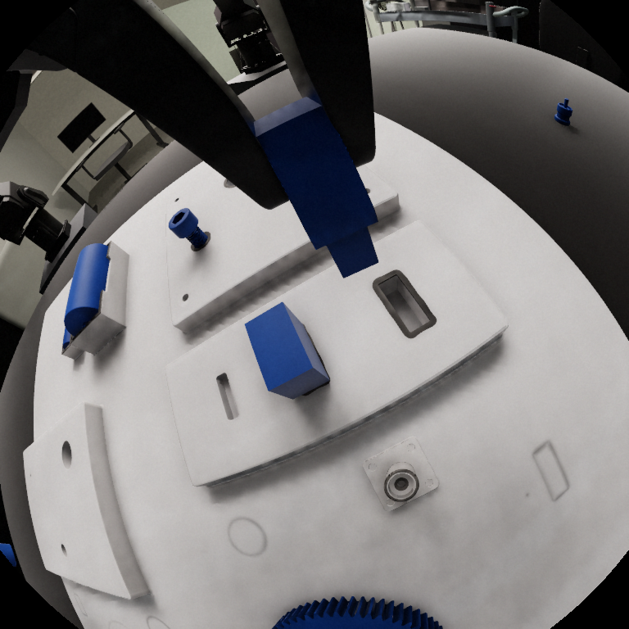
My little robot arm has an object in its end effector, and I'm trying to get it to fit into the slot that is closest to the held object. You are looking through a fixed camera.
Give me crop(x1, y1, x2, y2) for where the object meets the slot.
crop(160, 10, 550, 400)
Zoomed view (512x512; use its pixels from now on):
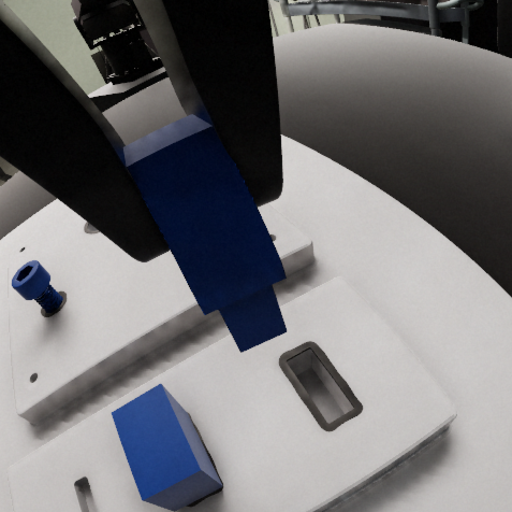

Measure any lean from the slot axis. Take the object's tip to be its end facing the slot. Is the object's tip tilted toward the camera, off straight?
Yes.

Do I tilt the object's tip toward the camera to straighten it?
No.

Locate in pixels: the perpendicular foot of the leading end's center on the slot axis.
(314, 275)

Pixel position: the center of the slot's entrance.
(319, 383)

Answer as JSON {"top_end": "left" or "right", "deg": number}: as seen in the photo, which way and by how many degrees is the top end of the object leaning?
{"top_end": "left", "deg": 5.0}

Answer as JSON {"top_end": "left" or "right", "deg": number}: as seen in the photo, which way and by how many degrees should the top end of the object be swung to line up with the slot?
{"top_end": "right", "deg": 5.0}

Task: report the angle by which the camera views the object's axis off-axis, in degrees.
48.3 degrees

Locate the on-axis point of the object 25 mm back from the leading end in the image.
(169, 147)

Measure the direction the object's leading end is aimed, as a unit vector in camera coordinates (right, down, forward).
[0.38, 0.48, 0.79]

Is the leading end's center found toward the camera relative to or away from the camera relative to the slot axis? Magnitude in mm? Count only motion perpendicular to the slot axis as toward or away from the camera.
toward, 2 mm

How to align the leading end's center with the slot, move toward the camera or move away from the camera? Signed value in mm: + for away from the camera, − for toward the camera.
2

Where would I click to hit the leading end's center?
(242, 300)

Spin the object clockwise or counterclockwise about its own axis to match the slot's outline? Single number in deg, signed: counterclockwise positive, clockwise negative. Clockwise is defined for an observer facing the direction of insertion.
8.1

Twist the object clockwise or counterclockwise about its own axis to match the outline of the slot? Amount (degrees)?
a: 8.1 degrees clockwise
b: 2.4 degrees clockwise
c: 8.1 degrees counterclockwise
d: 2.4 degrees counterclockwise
c

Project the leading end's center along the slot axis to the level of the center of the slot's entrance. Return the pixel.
(273, 399)

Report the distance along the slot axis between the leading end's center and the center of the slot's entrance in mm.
36 mm

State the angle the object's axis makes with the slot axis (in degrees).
7.6 degrees
